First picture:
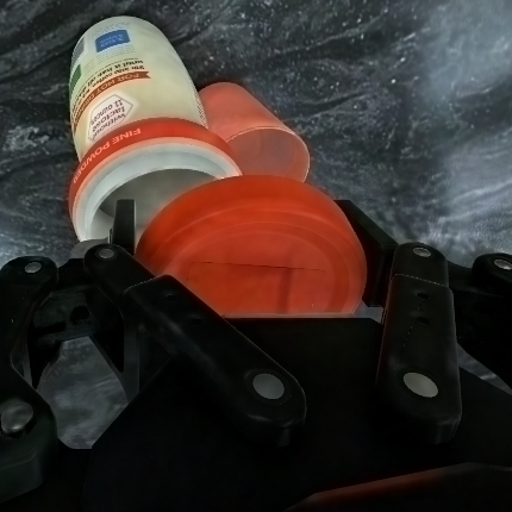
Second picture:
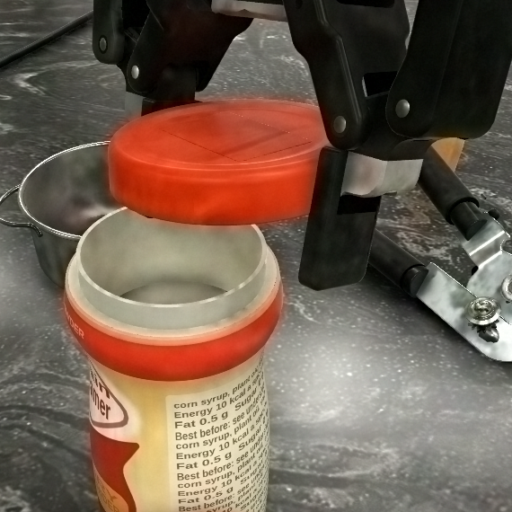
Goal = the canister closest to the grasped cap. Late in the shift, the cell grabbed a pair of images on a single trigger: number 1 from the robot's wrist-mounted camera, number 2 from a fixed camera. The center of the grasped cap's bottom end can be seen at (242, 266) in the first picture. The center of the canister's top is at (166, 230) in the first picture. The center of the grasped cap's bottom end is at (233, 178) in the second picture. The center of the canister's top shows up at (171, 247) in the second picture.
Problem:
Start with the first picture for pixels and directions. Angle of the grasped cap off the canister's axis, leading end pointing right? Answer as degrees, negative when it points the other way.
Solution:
6.7
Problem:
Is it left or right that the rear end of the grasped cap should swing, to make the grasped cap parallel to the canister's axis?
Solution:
right
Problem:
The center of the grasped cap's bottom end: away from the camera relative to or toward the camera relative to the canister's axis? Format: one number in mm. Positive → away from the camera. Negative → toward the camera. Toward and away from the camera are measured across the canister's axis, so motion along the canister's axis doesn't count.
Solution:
-2.8
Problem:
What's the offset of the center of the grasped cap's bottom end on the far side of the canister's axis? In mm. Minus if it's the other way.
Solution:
-2.8
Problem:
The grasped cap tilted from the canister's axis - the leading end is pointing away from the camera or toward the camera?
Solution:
away
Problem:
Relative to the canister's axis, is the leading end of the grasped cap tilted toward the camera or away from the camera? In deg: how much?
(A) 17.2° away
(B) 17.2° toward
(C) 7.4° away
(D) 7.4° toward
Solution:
C
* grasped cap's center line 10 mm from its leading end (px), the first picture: (248, 289)
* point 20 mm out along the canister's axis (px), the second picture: (169, 194)
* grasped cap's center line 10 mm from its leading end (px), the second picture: (232, 144)
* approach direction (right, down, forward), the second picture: [0.02, 0.71, 0.71]
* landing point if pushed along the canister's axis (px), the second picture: (231, 263)
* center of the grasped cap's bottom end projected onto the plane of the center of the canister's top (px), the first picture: (217, 207)
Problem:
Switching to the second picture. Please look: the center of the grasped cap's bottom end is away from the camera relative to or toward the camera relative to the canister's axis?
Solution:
toward
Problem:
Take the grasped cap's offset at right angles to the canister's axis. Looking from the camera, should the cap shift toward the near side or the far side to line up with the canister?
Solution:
Far side
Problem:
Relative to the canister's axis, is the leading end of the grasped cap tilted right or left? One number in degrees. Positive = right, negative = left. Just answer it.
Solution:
1.7
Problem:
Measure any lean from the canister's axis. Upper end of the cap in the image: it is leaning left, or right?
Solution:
left
